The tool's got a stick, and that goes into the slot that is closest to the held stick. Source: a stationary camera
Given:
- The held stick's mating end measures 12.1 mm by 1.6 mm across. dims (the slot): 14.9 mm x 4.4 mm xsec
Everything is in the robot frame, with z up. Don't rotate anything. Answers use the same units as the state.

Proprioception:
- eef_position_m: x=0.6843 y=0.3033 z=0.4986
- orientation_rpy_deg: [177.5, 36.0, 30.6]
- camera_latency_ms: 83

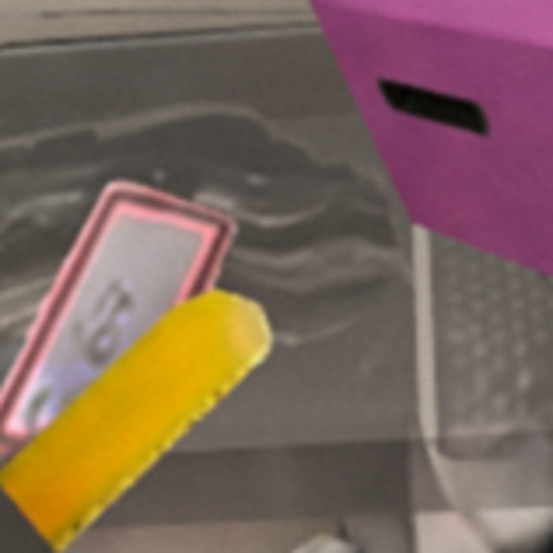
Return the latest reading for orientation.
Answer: [177.5, 36.0, 30.6]
